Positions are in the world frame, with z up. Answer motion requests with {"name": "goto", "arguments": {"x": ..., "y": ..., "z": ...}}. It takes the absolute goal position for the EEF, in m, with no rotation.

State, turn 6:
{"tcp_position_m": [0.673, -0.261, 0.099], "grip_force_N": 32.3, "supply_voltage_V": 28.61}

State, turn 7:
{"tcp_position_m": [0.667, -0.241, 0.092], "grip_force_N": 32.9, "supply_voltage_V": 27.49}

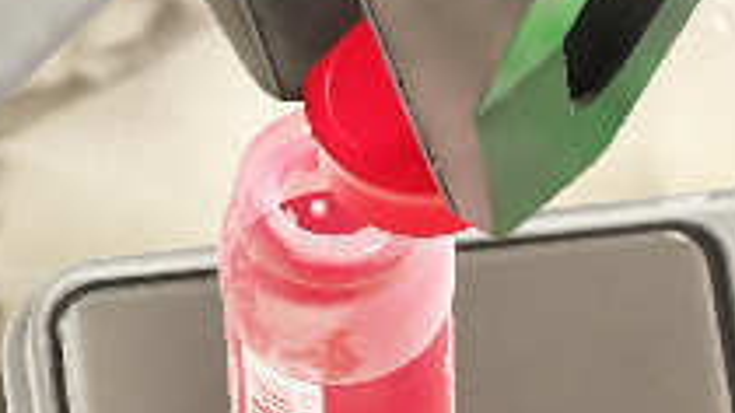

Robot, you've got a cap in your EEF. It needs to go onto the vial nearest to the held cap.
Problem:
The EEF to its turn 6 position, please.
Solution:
{"name": "goto", "arguments": {"x": 0.673, "y": -0.261, "z": 0.099}}
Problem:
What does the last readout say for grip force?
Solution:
32.9 N
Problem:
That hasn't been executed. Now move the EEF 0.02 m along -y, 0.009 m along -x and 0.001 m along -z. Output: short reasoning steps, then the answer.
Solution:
Now at [0.667, -0.241, 0.092]
Move by [-0.009, -0.020, -0.001]
x: 0.667 - 0.009 = 0.658
y: -0.241 - 0.020 = -0.261
z: 0.092 - 0.001 = 0.091
Answer: {"name": "goto", "arguments": {"x": 0.658, "y": -0.261, "z": 0.091}}
